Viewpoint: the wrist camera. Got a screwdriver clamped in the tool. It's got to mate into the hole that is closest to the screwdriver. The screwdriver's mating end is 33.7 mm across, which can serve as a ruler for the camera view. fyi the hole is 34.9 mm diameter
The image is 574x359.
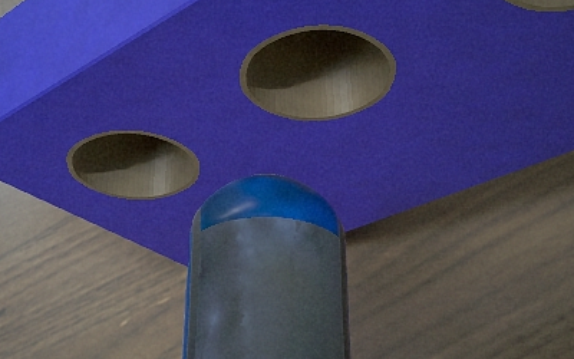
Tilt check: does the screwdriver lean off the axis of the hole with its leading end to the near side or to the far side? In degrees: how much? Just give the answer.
0 degrees

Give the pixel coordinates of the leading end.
(266, 187)

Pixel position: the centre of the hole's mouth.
(317, 76)

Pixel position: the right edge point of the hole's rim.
(390, 74)

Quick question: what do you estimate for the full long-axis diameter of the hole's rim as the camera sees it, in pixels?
144 px

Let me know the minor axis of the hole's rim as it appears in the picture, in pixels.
87 px

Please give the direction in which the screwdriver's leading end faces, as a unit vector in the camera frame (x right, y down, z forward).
[0.02, -0.83, 0.55]

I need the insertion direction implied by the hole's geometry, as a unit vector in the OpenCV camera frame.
[0.01, -0.83, 0.55]

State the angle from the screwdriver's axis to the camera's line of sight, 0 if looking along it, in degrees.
61 degrees

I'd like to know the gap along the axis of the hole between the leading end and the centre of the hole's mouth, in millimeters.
31.1 mm

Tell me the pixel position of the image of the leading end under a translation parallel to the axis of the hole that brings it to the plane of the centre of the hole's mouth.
(265, 76)
